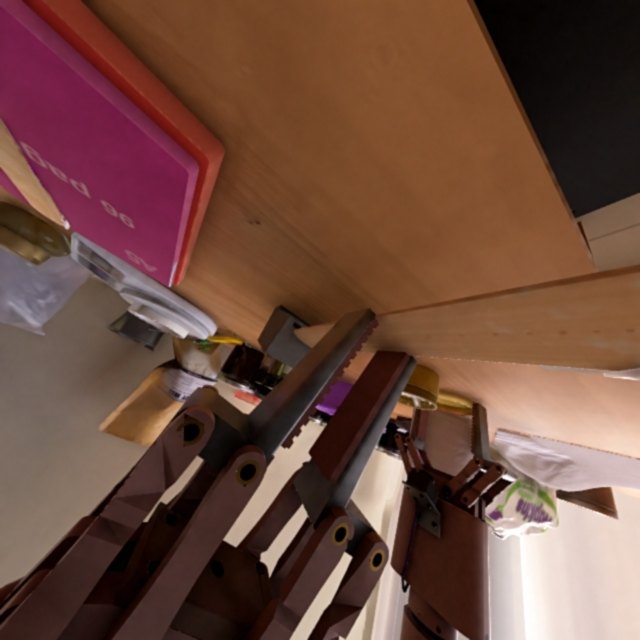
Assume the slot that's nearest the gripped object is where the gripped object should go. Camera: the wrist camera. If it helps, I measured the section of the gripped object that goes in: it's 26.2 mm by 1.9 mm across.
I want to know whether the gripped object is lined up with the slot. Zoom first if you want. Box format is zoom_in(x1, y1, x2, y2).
zoom_in(230, 300, 330, 400)
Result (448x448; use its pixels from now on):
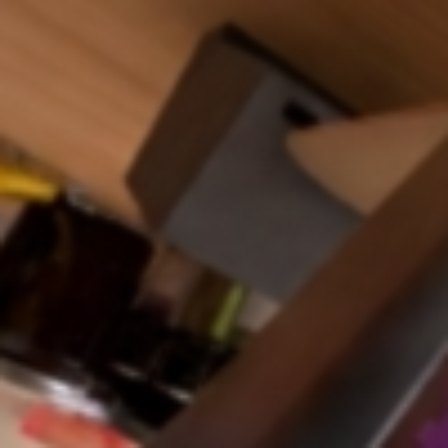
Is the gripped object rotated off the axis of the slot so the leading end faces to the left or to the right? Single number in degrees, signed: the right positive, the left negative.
-1
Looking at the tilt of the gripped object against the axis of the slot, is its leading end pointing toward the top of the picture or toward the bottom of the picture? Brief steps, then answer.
Leading end at (318, 176)
30 mm back along its center line: (374, 175)
If it were straight, that would be at (373, 218)
The difference has a component of 40.4 px toward the top of the picture
At about 5.31 px/mm, that's 40.4 / 5.31 = 7.6 mm
Its rear end leans asin(7.6 / 30) = 15° that way, so its leading end points toward the bottom of the picture
Final answer: Down
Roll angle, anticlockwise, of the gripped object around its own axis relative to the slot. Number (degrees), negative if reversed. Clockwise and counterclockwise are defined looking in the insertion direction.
-9
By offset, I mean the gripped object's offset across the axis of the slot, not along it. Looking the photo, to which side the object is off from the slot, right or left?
Left
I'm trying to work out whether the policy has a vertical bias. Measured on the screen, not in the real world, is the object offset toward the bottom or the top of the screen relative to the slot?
Bottom
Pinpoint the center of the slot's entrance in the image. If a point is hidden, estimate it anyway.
(336, 141)
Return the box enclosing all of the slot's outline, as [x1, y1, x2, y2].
[278, 97, 390, 182]
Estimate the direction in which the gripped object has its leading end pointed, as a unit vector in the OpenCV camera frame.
[-0.42, 0.09, 0.90]
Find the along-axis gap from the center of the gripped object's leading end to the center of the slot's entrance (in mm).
3.0
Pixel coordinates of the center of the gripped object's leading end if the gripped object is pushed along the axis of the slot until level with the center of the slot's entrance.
(314, 173)
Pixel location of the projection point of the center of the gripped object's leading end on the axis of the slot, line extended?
(341, 144)
